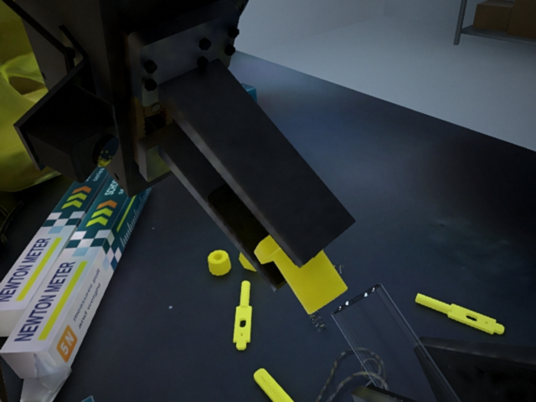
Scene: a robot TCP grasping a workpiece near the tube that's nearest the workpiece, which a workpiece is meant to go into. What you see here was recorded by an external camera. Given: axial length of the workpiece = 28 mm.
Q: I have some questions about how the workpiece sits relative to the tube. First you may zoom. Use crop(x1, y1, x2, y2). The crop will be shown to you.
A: crop(270, 240, 420, 390)
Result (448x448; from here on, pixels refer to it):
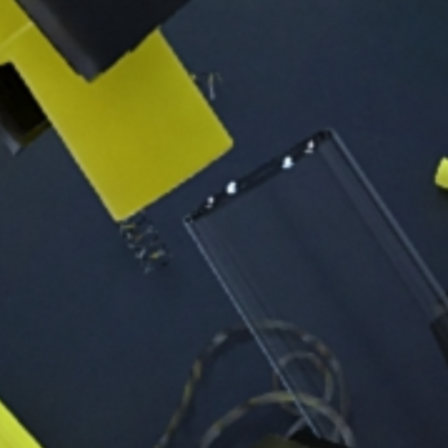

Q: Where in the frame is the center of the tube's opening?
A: x=256, y=172

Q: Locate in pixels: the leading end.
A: x=176, y=183

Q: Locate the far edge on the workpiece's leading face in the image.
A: x=176, y=181

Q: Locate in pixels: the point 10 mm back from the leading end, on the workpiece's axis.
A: x=126, y=108

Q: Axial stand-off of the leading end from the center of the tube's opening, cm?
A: 0.33 cm

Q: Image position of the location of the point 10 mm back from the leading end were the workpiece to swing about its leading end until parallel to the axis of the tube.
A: x=128, y=107

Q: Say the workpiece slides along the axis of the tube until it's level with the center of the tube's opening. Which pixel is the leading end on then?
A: x=192, y=209

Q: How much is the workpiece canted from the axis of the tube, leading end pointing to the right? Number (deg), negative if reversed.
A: 1

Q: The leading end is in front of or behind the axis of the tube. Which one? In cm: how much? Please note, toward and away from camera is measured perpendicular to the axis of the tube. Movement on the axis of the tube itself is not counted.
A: Unclear from this view: probably between 0.60 cm in front and 1.40 cm behind. A closer look or another angle would help.

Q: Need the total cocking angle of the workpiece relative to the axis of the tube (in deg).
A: 1 degree
